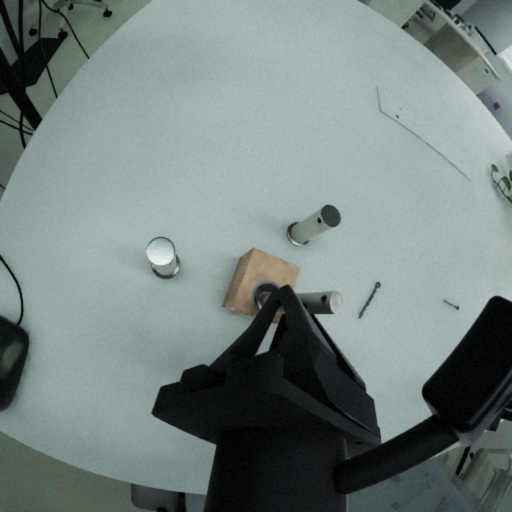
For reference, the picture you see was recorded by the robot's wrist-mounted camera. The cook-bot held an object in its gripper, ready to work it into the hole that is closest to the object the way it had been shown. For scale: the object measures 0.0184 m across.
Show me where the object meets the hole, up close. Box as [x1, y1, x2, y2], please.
[220, 230, 350, 360]
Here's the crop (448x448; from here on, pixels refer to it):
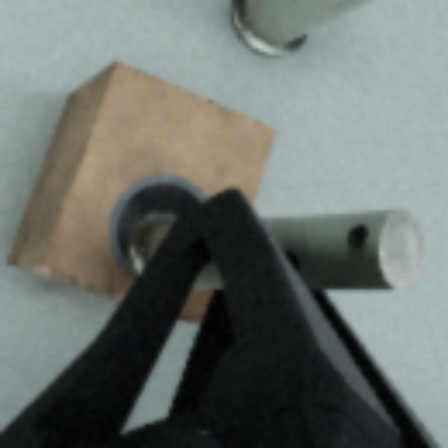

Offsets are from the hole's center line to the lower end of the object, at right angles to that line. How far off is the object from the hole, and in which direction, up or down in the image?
5.0 mm down

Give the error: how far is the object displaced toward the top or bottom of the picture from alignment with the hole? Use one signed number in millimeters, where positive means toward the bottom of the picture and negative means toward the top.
+5.0 mm

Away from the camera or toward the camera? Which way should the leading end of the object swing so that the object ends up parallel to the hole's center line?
away

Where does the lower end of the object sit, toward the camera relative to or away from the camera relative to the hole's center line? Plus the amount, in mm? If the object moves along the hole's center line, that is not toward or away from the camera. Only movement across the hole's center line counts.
toward, 2.8 mm

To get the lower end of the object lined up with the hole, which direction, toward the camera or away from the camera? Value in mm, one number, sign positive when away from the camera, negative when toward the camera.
2.8

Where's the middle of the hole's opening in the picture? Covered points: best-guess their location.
(164, 231)

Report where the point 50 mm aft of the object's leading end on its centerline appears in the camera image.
(342, 251)

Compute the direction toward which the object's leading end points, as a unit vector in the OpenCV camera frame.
[-0.61, 0.15, 0.78]

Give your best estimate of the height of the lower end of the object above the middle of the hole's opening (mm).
3.5 mm

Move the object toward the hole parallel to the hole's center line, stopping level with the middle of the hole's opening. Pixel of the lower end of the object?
(152, 254)
